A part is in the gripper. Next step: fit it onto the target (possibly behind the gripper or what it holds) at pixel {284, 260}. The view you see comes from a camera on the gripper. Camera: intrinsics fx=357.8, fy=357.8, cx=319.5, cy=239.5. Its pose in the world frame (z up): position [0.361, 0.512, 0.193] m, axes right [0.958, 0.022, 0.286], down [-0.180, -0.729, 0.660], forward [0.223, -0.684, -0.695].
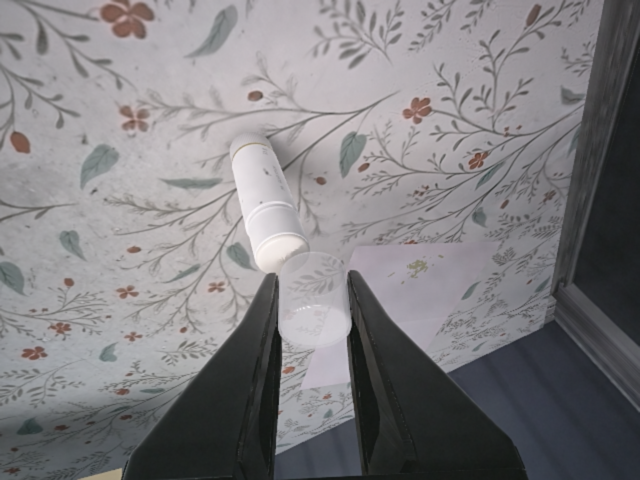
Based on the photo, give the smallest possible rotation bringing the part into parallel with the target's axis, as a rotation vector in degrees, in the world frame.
[2, 14, 0]
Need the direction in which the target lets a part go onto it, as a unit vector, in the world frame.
[0.00, 0.00, -1.00]
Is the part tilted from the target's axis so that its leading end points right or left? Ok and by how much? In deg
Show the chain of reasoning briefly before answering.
Leading end at (312, 275)
20 mm back along its center line: (314, 317)
If it were straight, that would be at (328, 316)
The difference has a component of 13.1 px left
At about 2.84 px/mm, that's 13.1 / 2.84 = 4.6 mm
Its back end leans asin(4.6 / 20) = 13° that way, so its leading end points right
=> 13° right
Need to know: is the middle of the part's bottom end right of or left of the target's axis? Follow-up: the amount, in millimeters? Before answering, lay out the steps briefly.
Leading end at (312, 275), target at (284, 260)
Gap along the axis ≈ 11.1 mm
Pushed straight on, it lands at (305, 256)
Its miss has a component of 21.1 px right
Scale that way ≈ 2.44 px/mm
Offset = 21.1 / 2.44 = 8.6 mm
=> 8.6 mm right
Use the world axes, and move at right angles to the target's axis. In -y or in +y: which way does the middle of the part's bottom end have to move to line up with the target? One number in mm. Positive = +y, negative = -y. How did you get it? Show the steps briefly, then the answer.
Move right ≈ -8.7 mm, along [0.98, 0.20, 0.00]
Move away from the camera ≈ -1.5 mm, along [0.20, -0.98, 0.00]
y: -8.7 × 0.2 + -1.5 × -0.98 = -0.3 mm
=> -0.3
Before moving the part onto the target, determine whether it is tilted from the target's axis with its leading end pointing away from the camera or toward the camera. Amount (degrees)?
5° away
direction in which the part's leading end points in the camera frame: [-0.04, -0.65, 0.76]
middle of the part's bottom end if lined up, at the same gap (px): (291, 280)
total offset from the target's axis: 8.8 mm
